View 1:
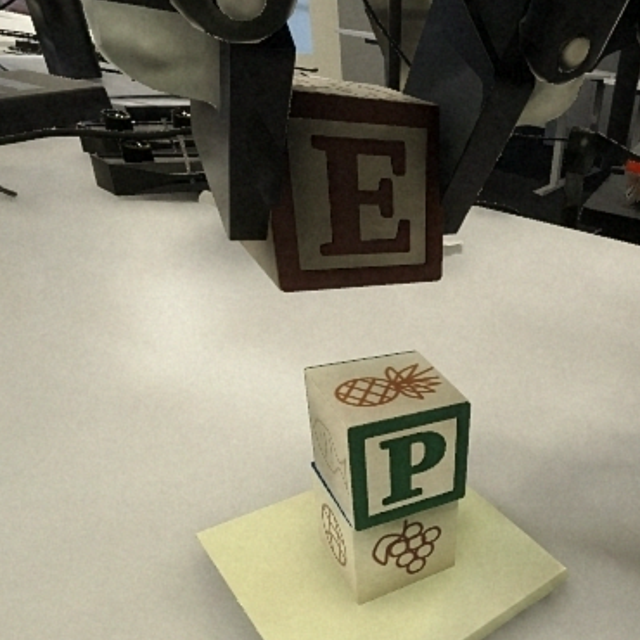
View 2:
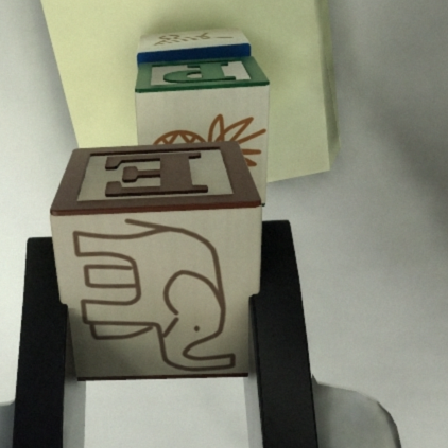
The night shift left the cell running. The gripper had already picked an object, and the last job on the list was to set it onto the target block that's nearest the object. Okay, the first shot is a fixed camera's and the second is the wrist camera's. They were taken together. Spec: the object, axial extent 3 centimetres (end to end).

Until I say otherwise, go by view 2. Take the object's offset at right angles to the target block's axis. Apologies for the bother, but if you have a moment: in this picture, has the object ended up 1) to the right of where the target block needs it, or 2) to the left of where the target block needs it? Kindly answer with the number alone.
2
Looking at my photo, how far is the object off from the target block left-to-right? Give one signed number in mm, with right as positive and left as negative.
-10.1 mm
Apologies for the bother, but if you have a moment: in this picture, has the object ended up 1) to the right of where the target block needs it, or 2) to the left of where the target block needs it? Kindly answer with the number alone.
2
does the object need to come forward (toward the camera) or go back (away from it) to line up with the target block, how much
forward, 2.5 mm
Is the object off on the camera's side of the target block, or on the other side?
the other side
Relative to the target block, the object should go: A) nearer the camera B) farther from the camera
A
